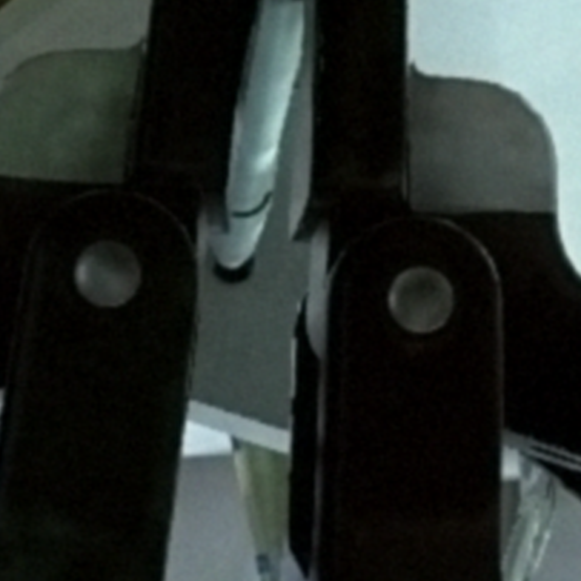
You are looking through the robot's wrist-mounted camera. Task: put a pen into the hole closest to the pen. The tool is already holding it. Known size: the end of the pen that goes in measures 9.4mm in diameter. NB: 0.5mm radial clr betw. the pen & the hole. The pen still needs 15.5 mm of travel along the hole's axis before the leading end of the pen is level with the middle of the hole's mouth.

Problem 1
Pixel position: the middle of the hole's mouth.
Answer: [232, 262]

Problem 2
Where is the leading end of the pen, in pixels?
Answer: [231, 254]

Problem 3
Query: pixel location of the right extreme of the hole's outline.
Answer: [254, 265]

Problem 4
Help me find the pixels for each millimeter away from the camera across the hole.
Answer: 4.1

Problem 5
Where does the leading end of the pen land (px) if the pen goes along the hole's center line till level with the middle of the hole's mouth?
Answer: [227, 273]

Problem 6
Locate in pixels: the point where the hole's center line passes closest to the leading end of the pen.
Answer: [235, 242]

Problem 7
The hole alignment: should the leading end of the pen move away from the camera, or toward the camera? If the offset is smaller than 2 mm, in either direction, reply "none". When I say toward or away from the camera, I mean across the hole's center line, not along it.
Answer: Away

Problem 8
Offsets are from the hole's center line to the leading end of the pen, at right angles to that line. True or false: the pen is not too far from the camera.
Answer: True

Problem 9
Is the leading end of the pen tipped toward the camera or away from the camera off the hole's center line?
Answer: Away

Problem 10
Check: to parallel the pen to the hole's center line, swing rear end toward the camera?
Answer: No
